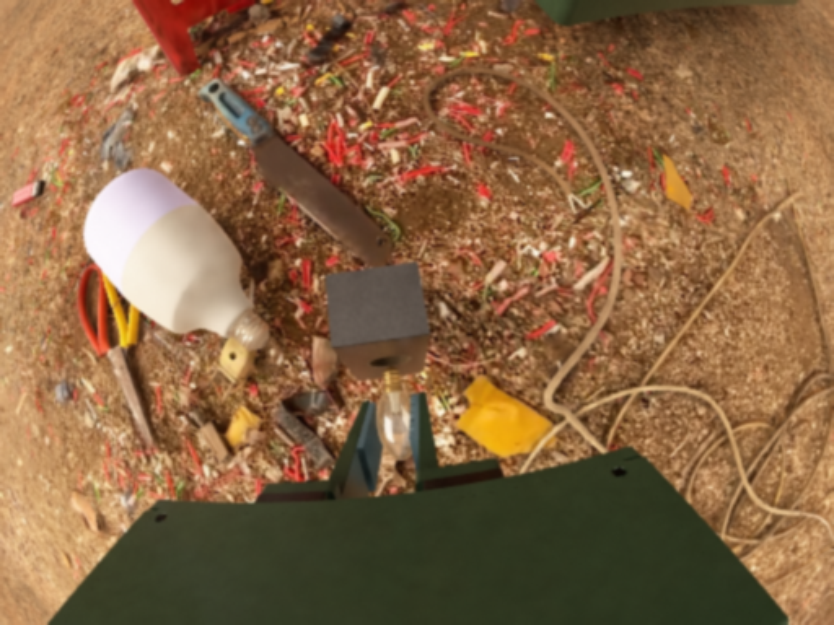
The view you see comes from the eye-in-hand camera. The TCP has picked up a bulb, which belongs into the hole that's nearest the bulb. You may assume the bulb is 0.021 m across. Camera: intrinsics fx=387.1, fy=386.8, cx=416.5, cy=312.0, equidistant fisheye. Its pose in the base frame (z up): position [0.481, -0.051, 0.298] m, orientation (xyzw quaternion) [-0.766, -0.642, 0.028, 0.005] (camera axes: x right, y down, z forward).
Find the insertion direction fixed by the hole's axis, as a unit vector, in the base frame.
[-0.96, 0.00, -0.29]
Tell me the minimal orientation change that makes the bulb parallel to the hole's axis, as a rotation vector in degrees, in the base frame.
[0, 1, 1]
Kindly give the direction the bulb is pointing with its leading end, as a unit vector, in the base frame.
[-0.95, 0.02, -0.30]
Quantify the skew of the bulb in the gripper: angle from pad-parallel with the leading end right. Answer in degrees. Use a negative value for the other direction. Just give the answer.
1
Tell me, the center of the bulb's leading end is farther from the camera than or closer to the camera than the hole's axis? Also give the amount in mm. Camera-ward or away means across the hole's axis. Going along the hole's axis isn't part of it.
Hard to tell from this view: somewhere between 14.0 mm closer and 3.0 mm farther. A closer look or another angle would help.
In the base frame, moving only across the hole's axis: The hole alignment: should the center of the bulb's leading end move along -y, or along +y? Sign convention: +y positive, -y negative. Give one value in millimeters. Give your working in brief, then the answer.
Move right ≈ 0.1 mm, along [0.03, 0.99, -0.12]
Move farther from the camera ≈ 8.0 mm, along [0.28, -0.12, -0.95]
y: 0.1 × 0.99 + 8.0 × -0.12 = -0.9 mm
Answer: -0.9
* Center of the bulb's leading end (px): [390, 367]
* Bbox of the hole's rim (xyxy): [369, 355, 409, 366]
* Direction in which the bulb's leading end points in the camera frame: [-0.13, -0.93, 0.35]
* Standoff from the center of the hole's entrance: 4.8 mm
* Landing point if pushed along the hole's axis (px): [389, 358]
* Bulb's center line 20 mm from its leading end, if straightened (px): [396, 405]
